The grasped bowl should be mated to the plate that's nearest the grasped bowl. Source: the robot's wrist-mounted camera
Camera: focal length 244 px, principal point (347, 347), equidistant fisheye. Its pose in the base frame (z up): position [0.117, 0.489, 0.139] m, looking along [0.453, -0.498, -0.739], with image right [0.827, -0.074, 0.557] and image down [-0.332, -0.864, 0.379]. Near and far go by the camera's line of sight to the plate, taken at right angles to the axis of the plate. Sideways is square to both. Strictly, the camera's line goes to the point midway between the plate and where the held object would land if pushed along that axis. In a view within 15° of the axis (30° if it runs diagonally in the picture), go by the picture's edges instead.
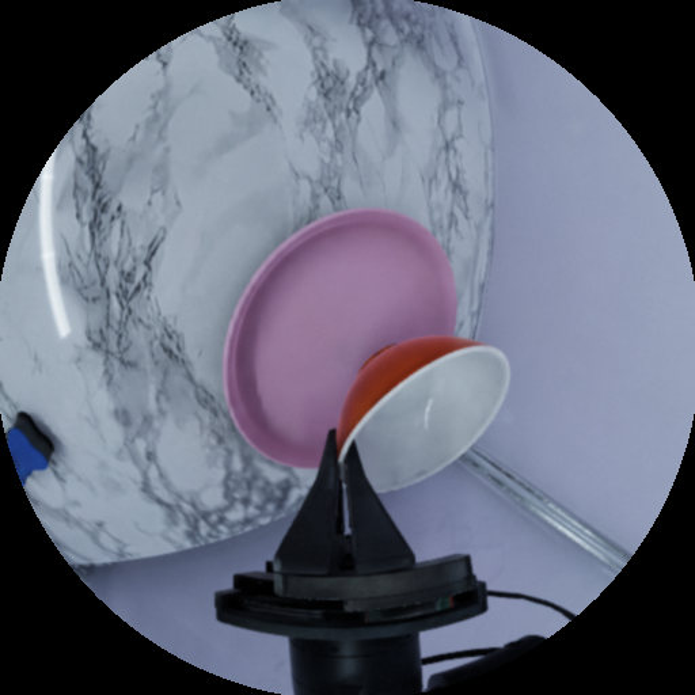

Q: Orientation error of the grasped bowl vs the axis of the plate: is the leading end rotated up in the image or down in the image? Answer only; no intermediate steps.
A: Up

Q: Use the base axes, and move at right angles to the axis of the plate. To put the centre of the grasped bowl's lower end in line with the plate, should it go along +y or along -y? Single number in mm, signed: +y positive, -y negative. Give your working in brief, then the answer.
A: Move down in the image ≈ -3.3 mm, along [-0.73, -0.68, 0.00]
Move farther from the camera ≈ -16.3 mm, along [0.68, -0.73, 0.00]
y: -3.3 × -0.68 + -16.3 × -0.73 = 14.1 mm
So: +14.1

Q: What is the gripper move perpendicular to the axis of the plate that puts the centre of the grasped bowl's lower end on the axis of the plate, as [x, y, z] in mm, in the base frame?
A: [-8.7, 14.2, 0.0]

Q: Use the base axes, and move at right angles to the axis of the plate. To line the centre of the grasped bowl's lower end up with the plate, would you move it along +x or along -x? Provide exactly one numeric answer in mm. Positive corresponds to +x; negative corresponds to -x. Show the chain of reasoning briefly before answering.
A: Move down in the image ≈ -3.3 mm, along [-0.73, -0.68, 0.00]
Move farther from the camera ≈ -16.3 mm, along [0.68, -0.73, 0.00]
x: -3.3 × -0.73 + -16.3 × 0.68 = -8.7 mm
So: -8.7

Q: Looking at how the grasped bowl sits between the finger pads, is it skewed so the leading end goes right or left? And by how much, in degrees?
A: 17 deg left

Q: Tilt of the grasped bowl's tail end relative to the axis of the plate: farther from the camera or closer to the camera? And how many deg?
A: 8 deg closer

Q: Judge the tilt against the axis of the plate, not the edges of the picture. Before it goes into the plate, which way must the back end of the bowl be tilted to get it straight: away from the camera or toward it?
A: The back end must be tilted 8° away from the camera.

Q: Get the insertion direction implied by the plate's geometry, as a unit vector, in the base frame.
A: [0.00, 0.00, -1.00]

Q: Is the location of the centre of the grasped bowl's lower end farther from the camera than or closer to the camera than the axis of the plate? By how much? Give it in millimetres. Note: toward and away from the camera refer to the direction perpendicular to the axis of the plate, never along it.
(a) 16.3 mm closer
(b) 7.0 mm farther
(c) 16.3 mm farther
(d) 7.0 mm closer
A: c

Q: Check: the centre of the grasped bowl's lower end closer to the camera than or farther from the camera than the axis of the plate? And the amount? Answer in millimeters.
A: 16.3 mm farther

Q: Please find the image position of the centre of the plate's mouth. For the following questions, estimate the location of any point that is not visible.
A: (375, 361)

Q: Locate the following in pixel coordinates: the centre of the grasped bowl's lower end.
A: (392, 378)

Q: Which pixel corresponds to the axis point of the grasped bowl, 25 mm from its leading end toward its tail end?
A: (410, 401)

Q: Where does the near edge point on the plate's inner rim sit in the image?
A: (257, 281)

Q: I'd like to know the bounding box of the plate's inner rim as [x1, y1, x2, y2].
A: [228, 212, 455, 466]

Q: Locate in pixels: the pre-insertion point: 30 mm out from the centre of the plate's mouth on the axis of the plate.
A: (406, 382)

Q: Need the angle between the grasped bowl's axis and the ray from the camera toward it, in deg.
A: 49

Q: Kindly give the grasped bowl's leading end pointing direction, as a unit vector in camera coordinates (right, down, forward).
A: [-0.33, -0.50, 0.80]

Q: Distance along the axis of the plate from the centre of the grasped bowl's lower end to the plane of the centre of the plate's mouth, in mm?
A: 8.7 mm

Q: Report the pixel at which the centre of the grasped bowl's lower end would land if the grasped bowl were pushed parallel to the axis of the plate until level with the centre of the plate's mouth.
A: (385, 373)
